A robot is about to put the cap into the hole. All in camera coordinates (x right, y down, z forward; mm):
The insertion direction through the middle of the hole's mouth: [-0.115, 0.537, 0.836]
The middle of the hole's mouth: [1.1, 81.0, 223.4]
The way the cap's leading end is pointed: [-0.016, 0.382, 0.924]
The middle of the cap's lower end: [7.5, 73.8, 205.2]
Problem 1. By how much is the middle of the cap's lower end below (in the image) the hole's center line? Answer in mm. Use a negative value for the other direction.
3.8

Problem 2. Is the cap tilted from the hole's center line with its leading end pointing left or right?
Right

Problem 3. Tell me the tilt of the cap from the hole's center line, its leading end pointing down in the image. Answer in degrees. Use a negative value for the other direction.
-10

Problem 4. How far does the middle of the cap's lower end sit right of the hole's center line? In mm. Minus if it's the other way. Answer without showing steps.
4.1
